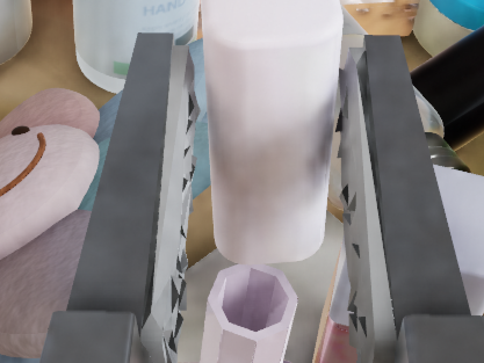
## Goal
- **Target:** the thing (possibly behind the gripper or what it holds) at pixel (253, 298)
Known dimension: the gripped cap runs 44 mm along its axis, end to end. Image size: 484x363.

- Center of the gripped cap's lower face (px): (267, 218)
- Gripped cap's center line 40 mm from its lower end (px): (270, 16)
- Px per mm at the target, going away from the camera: 5.6
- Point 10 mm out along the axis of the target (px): (259, 262)
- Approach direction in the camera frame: [-0.10, 0.74, 0.66]
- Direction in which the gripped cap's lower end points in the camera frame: [0.00, 0.74, 0.68]
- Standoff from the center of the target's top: 15 mm
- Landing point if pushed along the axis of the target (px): (256, 276)

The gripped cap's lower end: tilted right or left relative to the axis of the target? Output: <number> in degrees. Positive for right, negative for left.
6

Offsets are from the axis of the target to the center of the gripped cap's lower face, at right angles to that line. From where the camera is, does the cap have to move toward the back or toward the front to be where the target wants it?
front

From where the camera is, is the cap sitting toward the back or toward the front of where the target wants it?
back

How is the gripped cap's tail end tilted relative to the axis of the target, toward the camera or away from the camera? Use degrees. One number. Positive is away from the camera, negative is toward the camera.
-2
